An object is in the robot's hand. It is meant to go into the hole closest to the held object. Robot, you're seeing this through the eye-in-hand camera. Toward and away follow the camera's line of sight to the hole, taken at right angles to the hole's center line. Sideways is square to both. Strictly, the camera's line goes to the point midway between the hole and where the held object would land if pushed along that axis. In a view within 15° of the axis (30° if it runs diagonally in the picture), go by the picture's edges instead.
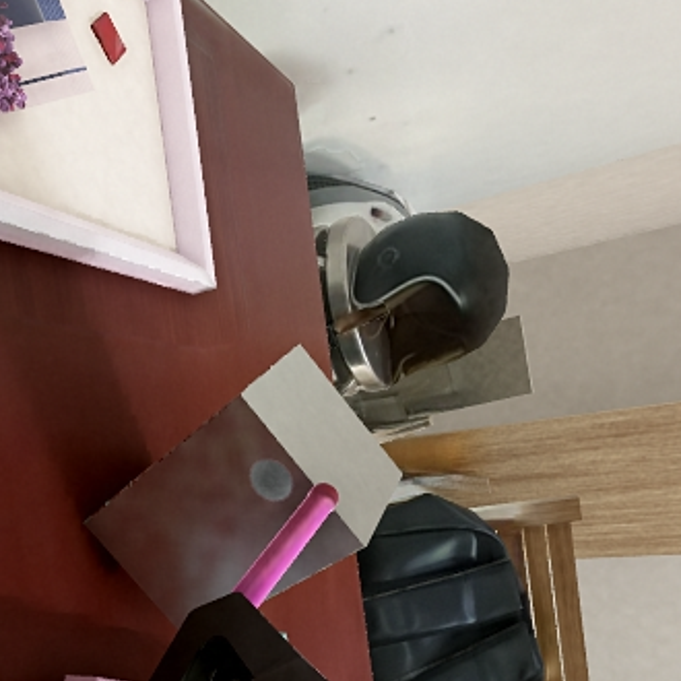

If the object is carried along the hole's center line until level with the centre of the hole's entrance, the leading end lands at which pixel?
(343, 469)
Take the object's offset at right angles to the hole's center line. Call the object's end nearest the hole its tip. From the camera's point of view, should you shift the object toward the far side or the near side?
The far side
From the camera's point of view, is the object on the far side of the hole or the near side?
The near side
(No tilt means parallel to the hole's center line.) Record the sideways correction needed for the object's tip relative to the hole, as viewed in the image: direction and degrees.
Left, 2°
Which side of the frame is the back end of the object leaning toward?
Left
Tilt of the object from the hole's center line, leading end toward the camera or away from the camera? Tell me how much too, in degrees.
toward, 22°
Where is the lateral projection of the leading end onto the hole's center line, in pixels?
(253, 501)
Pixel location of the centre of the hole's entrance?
(271, 480)
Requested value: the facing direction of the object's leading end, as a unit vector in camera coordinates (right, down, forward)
[0.55, -0.65, 0.52]
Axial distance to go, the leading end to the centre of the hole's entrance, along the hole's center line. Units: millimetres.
13 mm
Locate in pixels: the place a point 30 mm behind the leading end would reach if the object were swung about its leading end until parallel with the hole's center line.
(287, 552)
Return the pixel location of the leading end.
(328, 491)
